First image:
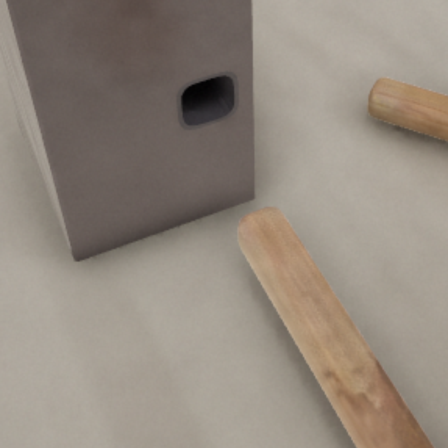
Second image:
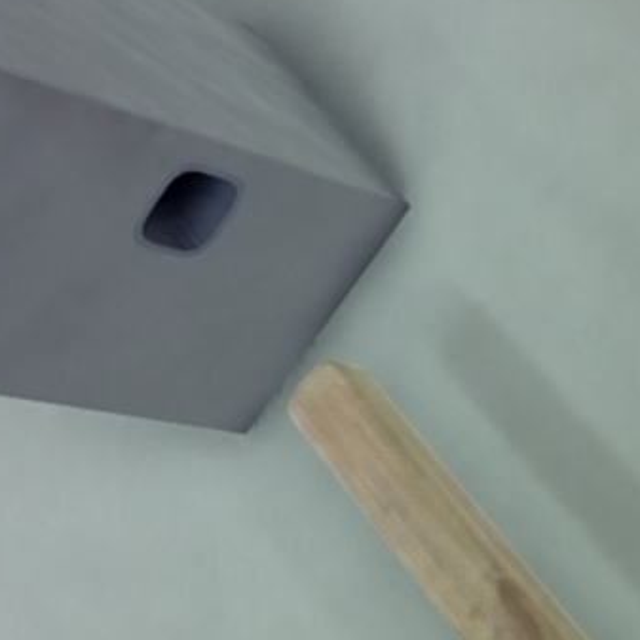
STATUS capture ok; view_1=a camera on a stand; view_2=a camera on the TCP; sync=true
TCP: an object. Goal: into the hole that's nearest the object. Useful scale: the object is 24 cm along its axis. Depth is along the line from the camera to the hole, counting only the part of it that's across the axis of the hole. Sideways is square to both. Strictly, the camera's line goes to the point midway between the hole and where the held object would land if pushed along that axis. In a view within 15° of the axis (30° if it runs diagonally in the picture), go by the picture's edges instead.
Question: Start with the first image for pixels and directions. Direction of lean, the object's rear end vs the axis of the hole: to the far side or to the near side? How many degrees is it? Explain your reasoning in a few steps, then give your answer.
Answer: If it were straight, the object would be seen about 54° from end-on
It's seen about 55° from end-on
Its rear end leans 55 - 54 = 1° to the far side, so its leading end points to the near side
So: 1° to the far side

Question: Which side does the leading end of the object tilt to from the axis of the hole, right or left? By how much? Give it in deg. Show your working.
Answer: Leading end at (256, 221)
30 mm back along its center line: (353, 380)
If it were straight, that would be at (351, 380)
The difference has a component of 2.0 px right
At about 7.61 px/mm, that's 2.0 / 7.61 = 0.3 mm
Its rear end leans asin(0.3 / 30) = 1° that way, so its leading end points left
So: 1° left

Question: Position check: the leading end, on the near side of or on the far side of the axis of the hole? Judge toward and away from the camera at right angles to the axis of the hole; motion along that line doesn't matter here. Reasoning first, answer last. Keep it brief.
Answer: The first image: leading end at (256, 221), hole at (208, 101)
The second image: leading end at (320, 383), hole at (190, 211)
Let g be the gap along the axis, d the offset away from the first image's camera, and s the offset to the right in the first image
s ≈ -3.5 mm
In the first image it looks 19.1 mm out along the axis: 0.72 g + 0.69 d + 0.01 s = 19.1
In the second image it looks -0.1 mm across the axis (right is positive): 0.72 d + 0.69 s = -0.1
Solving: g = 23.5 mm, d = 3.2 mm
So: Far side
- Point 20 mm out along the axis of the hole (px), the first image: (259, 183)
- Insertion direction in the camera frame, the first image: [-0.46, -0.67, 0.58]
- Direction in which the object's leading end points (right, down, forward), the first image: [-0.47, -0.67, 0.57]
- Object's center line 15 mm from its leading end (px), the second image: (404, 489)
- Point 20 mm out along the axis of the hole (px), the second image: (285, 336)
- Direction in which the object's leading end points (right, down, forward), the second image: [-0.53, -0.64, 0.56]
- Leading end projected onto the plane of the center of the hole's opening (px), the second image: (208, 236)
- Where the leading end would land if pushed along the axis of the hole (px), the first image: (197, 123)
